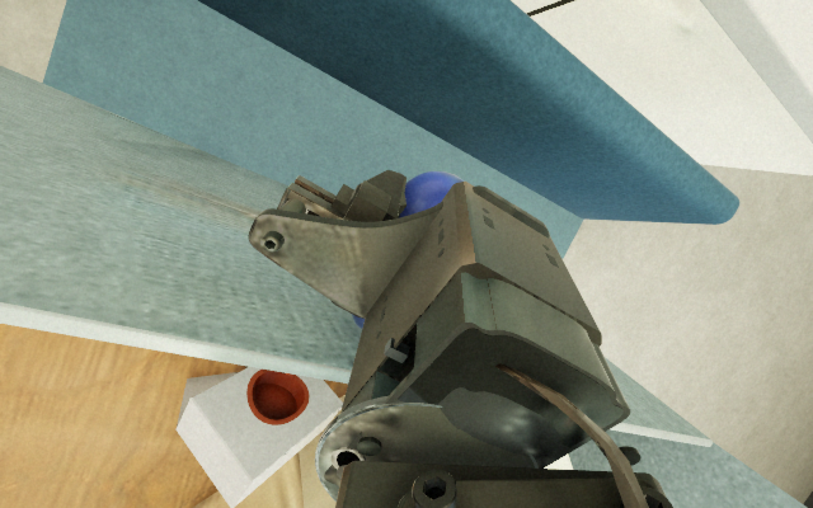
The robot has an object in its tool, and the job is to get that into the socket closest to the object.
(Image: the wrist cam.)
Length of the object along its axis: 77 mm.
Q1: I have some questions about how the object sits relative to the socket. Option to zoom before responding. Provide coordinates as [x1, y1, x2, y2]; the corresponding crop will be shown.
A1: [180, 280, 400, 500]
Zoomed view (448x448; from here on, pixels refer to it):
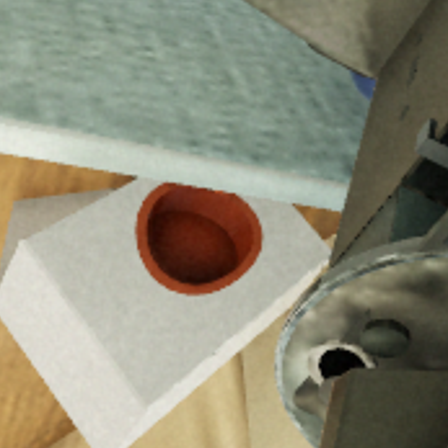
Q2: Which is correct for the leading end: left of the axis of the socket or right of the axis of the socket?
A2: Right
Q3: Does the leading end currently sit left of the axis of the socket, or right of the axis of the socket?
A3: Right
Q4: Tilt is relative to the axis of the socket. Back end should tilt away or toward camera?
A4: toward
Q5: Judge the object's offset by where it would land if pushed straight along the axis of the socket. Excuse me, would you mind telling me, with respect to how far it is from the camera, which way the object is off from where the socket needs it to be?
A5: Too near the camera
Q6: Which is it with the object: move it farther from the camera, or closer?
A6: Move it farther from the camera, 4.9 mm.
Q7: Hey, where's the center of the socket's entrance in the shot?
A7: [200, 233]
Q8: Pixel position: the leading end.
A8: [370, 97]
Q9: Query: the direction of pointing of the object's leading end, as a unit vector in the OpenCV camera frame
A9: [-0.53, 0.82, 0.23]
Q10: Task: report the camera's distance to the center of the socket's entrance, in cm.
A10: 23.6 cm
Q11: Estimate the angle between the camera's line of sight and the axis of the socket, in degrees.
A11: 35
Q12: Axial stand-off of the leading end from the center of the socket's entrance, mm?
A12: 77.5 mm
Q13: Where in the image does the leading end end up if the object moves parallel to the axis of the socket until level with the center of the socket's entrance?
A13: [236, 278]
